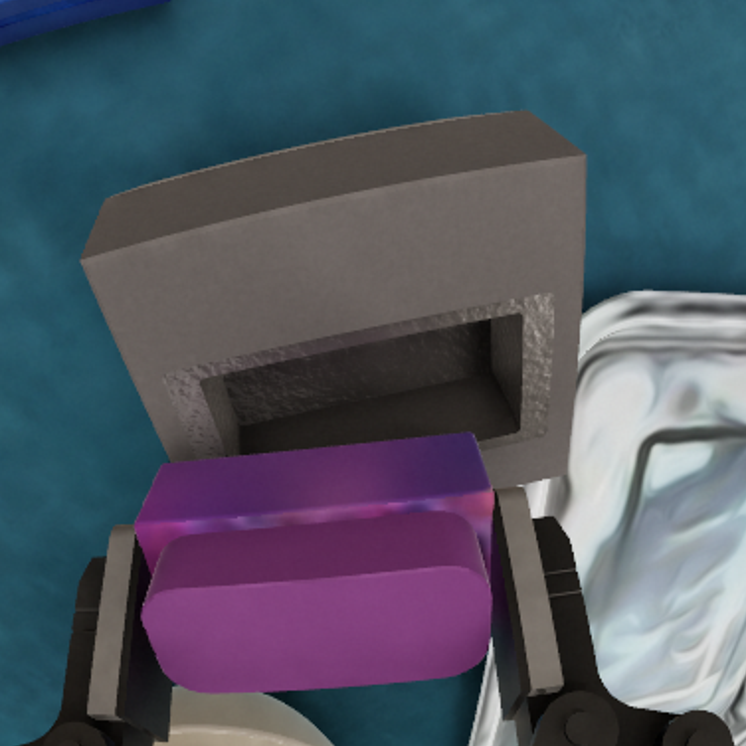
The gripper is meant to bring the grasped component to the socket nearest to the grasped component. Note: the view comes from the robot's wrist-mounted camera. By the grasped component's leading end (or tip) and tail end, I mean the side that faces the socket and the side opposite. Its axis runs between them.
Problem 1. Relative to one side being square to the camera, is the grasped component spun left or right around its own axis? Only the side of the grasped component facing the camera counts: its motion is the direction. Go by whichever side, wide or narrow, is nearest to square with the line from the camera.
Left
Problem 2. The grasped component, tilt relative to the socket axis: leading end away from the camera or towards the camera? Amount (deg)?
15° away
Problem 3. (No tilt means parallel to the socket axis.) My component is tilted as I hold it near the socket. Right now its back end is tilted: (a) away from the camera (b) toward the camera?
b
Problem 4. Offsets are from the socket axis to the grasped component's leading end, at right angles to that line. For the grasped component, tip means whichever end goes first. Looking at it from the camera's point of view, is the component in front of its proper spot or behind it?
behind
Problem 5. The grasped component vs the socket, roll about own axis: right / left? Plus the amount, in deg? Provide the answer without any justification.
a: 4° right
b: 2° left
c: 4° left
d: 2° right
a
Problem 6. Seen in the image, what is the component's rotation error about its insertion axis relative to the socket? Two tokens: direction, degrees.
clockwise 4
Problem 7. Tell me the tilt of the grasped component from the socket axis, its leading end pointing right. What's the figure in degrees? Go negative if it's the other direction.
4
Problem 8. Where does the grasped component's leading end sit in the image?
(323, 511)
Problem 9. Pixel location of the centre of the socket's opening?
(373, 408)
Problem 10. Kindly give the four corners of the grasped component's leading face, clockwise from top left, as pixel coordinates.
(159, 461), (473, 428), (473, 554), (193, 579)
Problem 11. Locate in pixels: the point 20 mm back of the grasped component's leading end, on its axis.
(322, 575)
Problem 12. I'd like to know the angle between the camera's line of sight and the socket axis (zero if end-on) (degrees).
42
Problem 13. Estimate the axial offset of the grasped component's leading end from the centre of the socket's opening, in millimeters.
13.4
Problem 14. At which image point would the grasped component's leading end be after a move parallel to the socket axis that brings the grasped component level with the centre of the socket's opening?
(316, 464)
